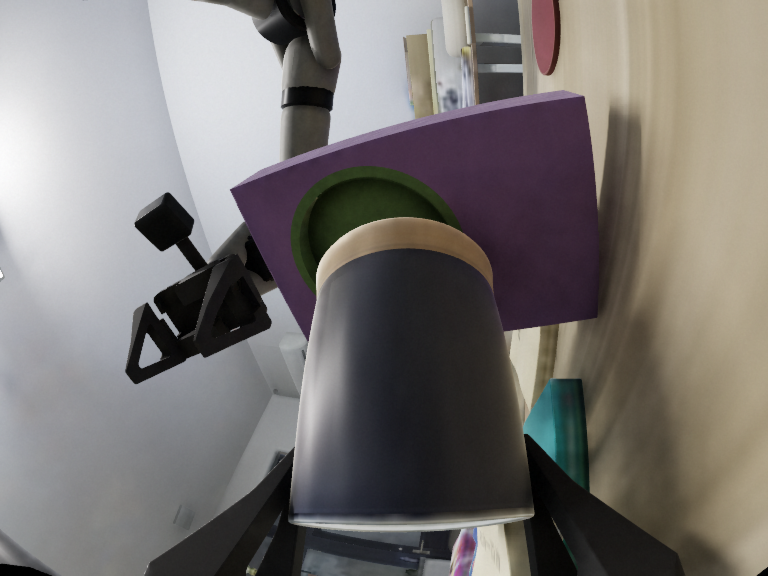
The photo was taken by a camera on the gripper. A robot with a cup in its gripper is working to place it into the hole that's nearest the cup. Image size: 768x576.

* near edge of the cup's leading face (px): (437, 218)
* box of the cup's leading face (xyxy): [319, 215, 488, 332]
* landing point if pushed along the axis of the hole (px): (409, 265)

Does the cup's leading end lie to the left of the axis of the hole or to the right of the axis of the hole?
right

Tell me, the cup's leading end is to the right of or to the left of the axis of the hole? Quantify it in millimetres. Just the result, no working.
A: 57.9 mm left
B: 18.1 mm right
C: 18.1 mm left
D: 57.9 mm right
B

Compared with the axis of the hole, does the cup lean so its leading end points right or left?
left

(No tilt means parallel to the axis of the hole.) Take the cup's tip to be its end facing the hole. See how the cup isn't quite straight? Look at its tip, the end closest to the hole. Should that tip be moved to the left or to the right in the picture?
Right
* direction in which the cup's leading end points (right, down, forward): [0.01, -0.76, 0.65]
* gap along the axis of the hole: 16.8 mm
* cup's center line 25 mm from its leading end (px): (406, 328)
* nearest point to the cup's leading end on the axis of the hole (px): (367, 274)
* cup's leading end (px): (404, 284)

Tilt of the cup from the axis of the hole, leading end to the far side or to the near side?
near side

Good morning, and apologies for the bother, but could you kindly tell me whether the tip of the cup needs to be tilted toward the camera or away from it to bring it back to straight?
Away
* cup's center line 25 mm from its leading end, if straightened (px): (395, 317)
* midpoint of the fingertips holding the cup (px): (412, 452)
